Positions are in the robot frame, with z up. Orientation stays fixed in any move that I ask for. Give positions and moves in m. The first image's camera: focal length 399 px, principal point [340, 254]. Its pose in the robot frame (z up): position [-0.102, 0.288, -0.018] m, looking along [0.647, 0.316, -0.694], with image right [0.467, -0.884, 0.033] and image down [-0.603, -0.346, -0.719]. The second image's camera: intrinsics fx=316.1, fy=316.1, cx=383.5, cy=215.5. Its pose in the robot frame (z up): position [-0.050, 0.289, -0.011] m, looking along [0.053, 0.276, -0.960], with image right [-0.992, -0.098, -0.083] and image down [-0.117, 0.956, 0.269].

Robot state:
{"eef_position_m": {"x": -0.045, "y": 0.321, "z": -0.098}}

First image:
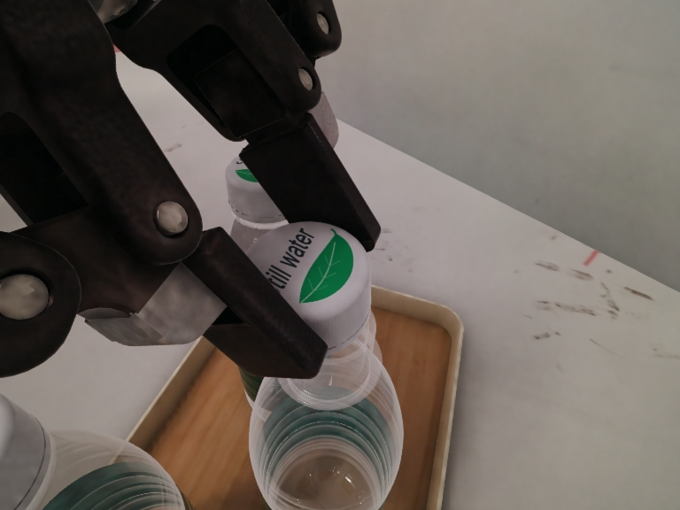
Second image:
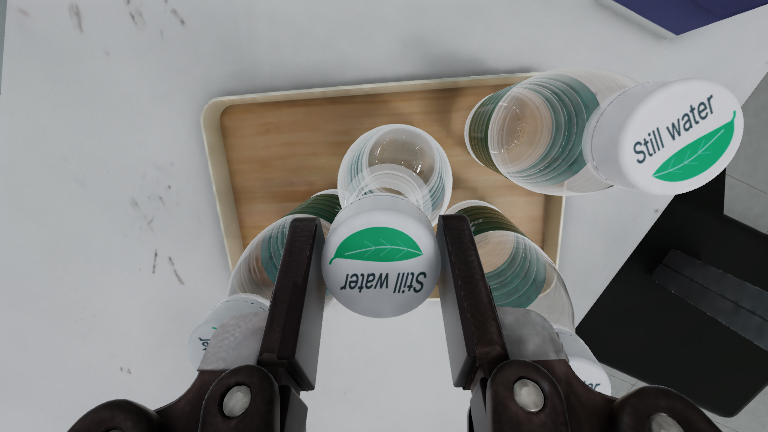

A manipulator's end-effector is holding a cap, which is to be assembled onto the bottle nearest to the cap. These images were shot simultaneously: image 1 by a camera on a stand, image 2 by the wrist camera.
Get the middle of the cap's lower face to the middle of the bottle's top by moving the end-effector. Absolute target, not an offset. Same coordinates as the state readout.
{"x": -0.044, "y": 0.315, "z": -0.103}

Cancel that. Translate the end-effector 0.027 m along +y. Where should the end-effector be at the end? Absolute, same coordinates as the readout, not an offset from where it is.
{"x": -0.045, "y": 0.348, "z": -0.098}
